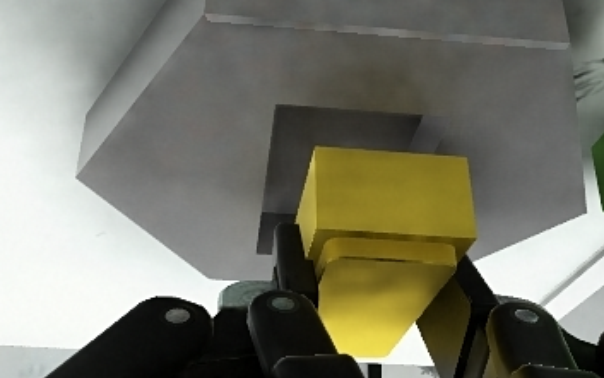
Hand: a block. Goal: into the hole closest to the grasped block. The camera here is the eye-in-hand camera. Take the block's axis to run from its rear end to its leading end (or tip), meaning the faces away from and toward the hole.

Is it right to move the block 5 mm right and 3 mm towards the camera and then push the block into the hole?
No. That move goes the wrong way. Shift the block 5 mm left and 3 mm towards the camera. Then guide it straight in.

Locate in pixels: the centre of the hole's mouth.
(336, 197)

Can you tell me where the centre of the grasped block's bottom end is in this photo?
(358, 227)

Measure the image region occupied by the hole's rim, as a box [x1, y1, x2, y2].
[255, 103, 452, 261]

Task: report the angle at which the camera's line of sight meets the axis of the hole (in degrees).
59 deg

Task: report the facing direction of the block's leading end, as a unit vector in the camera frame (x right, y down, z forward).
[0.02, -0.91, 0.42]

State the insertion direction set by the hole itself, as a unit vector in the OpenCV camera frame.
[0.03, -0.91, 0.40]

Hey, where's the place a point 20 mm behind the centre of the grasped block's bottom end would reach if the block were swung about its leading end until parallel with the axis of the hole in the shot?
(360, 302)

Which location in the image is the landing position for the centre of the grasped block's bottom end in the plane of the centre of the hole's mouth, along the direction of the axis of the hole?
(357, 203)
